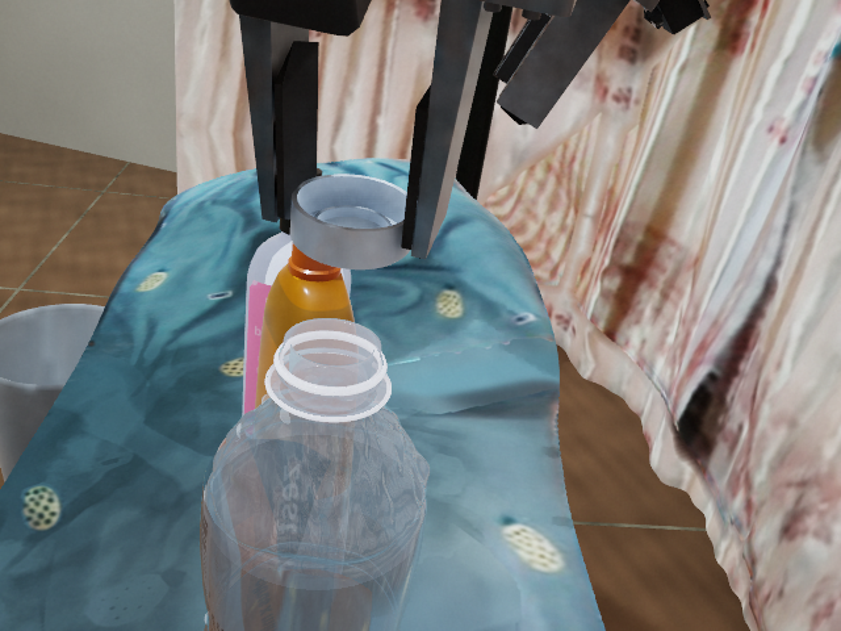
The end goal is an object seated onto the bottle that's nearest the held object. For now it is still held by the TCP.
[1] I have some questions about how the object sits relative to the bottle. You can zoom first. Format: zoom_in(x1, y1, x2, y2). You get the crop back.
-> zoom_in(160, 120, 460, 420)
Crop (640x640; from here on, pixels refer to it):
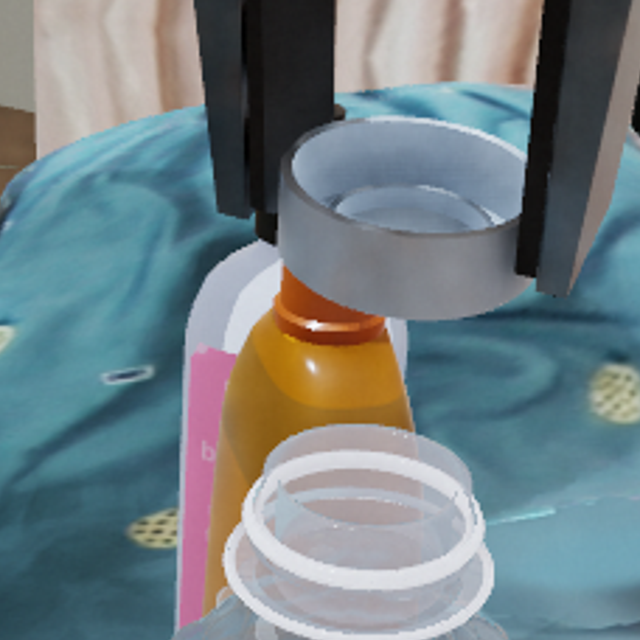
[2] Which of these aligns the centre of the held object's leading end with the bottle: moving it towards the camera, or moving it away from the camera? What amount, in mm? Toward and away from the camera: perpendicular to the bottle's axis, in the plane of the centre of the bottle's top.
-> 3.3 mm away
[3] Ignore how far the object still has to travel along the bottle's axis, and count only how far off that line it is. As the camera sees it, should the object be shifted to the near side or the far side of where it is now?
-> the far side
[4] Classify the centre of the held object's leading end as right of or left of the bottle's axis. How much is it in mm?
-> 2.4 mm right
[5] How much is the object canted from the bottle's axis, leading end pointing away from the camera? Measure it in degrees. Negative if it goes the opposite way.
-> +6
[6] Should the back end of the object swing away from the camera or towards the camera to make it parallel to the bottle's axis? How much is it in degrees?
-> 6° away
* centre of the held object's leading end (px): (408, 256)
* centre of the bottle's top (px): (369, 475)
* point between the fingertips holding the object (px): (419, 200)
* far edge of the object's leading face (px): (413, 197)
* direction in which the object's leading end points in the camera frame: [-0.13, 0.82, 0.56]
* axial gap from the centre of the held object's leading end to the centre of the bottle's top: 36.2 mm
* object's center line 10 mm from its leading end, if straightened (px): (415, 185)
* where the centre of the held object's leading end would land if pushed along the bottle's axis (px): (384, 489)
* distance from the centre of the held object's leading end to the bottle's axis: 4.1 mm
